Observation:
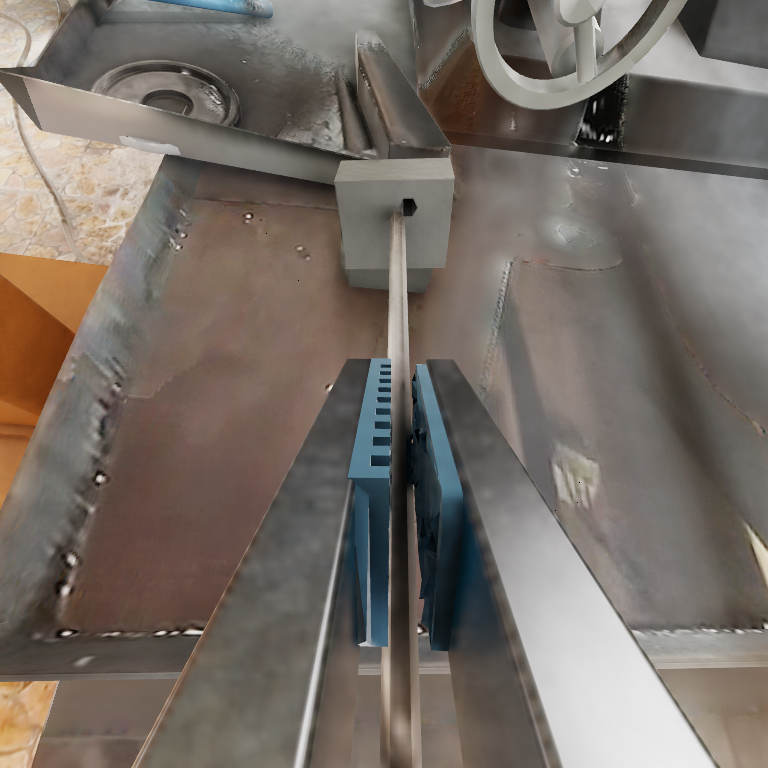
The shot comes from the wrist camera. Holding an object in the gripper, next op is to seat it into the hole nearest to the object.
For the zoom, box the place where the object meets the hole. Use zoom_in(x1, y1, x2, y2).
zoom_in(340, 170, 440, 270)
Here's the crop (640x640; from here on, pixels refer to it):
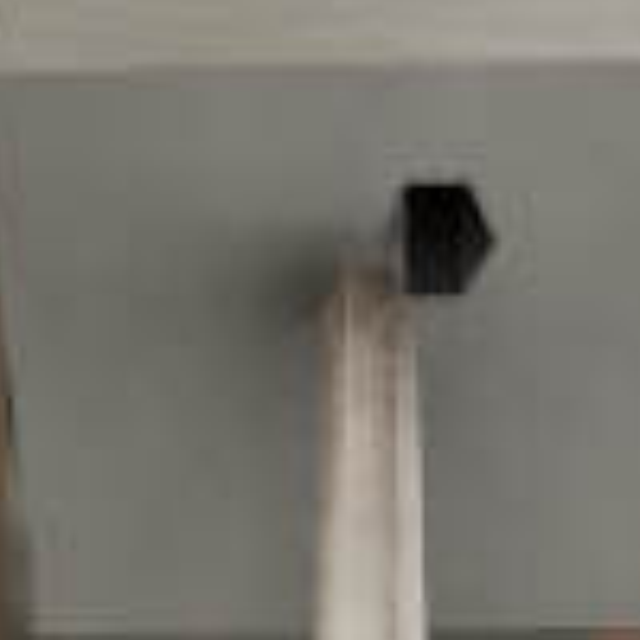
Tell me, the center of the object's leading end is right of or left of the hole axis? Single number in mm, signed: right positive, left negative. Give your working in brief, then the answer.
Leading end at (368, 308), hole at (435, 241)
Gap along the axis ≈ 4.9 mm
Pushed straight in, it lands at (370, 272)
Its miss has a component of 65.6 px left
Scale that way ≈ 16.1 px/mm
Offset = 65.6 / 16.1 = 4.1 mm
So: -4.1
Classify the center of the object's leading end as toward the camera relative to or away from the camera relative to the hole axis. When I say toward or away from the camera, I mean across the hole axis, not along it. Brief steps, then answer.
Leading end at (368, 308), hole at (435, 241)
Gap along the axis ≈ 4.9 mm
Pushed straight in, it lands at (370, 272)
Its miss has a component of 30.4 px away from the camera
Scale that way ≈ 16.43 px/mm
Offset = 30.4 / 16.43 = 1.9 mm
So: away
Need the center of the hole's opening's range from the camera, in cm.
15.8 cm
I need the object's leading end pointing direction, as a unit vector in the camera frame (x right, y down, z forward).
[0.02, -0.78, 0.63]
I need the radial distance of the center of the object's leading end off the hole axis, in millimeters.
4.5 mm
